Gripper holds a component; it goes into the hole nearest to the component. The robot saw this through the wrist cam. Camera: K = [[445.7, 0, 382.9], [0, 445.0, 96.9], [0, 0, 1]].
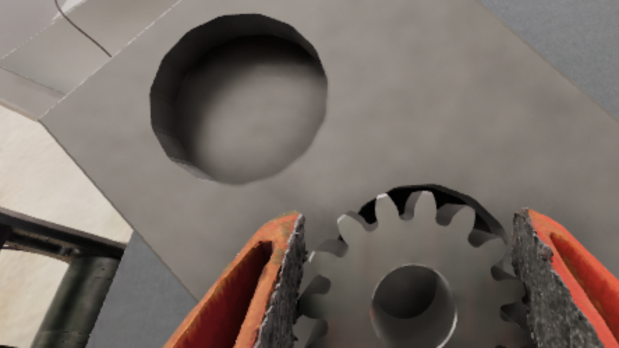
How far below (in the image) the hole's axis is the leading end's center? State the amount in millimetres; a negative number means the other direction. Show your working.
Leading end at (404, 283), hole at (424, 282)
Gap along the axis ≈ 2.3 mm
Pushed straight in, it lands at (403, 281)
Its miss has a component of 0.7 px up in the image
Scale that way ≈ 4.44 px/mm
Offset = 0.7 / 4.44 = 0.2 mm
Answer: -0.2
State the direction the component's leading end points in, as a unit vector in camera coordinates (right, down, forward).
[-0.02, 0.22, 0.98]
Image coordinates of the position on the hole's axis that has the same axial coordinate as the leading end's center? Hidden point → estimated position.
(425, 284)
